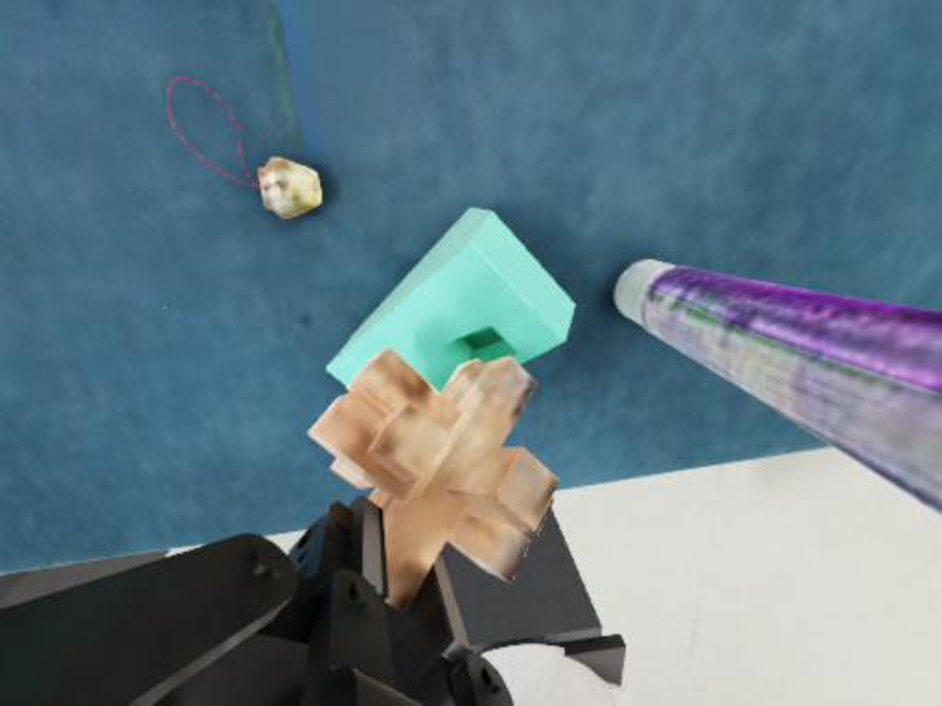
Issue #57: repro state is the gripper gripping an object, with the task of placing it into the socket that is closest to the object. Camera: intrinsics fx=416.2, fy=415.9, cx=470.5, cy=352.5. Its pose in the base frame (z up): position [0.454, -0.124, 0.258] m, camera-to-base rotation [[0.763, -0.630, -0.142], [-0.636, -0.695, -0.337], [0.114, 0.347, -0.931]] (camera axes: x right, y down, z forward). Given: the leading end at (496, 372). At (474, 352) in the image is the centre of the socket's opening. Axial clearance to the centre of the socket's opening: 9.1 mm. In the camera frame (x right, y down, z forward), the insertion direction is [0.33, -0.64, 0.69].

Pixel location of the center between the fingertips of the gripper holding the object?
(376, 564)

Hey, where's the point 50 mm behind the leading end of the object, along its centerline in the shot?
(412, 502)

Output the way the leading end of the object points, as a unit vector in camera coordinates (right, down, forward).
[0.50, -0.72, 0.48]

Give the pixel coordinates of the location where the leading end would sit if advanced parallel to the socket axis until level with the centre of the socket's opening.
(503, 354)

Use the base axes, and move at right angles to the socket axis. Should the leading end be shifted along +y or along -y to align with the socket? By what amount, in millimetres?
+y, 5.6 mm

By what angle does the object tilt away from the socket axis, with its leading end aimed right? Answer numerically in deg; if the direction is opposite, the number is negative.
7

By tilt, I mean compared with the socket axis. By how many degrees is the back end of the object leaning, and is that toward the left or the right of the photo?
7°, toward the left.

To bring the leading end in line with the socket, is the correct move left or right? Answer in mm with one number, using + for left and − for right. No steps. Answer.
9.8

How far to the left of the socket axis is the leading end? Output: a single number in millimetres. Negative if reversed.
-9.8

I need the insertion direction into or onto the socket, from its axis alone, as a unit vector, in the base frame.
[0.56, 0.00, -0.83]

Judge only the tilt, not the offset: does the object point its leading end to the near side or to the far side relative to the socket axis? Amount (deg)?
Near side, 15°

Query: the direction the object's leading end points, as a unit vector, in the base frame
[0.77, 0.02, -0.64]

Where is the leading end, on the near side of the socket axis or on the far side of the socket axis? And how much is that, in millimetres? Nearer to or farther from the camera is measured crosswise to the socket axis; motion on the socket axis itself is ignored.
Near side, 5.4 mm

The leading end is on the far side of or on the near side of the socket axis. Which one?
Near side
